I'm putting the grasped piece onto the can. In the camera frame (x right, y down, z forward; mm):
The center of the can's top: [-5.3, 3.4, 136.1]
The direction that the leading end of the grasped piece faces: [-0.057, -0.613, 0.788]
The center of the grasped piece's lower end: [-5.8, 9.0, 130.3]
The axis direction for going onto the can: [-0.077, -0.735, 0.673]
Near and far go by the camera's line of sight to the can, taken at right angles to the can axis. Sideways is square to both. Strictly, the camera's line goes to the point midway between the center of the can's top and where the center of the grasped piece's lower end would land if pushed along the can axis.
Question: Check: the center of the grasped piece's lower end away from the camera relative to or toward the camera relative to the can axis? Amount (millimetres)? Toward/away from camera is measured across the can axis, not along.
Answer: Toward, 0.5 mm
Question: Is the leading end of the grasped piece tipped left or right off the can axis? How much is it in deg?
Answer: Right, 1.0 degrees
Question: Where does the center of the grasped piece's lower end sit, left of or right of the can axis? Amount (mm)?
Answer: Left, 1.1 mm
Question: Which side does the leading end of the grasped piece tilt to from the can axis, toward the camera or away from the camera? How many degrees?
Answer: Away, 9.6 degrees
